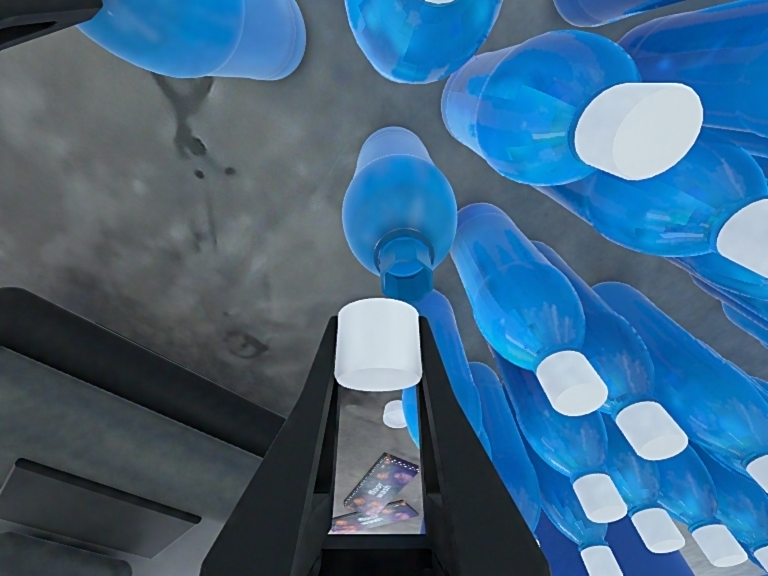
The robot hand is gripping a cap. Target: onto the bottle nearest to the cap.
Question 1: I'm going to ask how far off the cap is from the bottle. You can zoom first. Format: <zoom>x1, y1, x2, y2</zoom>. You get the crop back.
<zoom>270, 200, 480, 410</zoom>
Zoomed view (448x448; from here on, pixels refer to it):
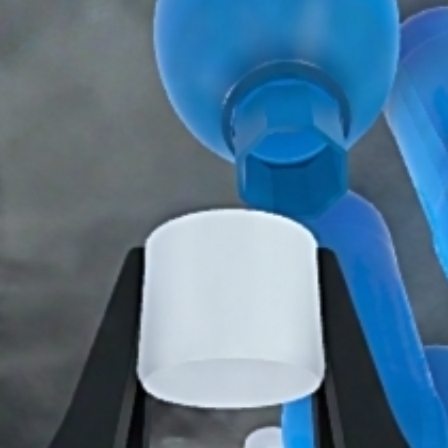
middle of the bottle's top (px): (292, 175)
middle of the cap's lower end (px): (231, 252)
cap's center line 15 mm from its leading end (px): (231, 332)
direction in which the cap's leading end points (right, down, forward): [-0.01, -0.85, 0.52]
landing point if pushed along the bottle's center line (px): (232, 173)
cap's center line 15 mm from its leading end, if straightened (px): (229, 308)
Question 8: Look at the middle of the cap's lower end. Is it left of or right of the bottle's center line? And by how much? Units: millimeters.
12.6 mm left
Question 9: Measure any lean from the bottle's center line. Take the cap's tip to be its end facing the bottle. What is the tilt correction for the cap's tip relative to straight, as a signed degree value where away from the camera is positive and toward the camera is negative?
+26°
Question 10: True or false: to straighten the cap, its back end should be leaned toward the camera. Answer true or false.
true
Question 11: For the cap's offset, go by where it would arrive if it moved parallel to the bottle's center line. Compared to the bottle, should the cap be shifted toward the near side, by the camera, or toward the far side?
Toward the far side, 1.1 mm.
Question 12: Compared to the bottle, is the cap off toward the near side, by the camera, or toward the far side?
Toward the near side, 1.1 mm.
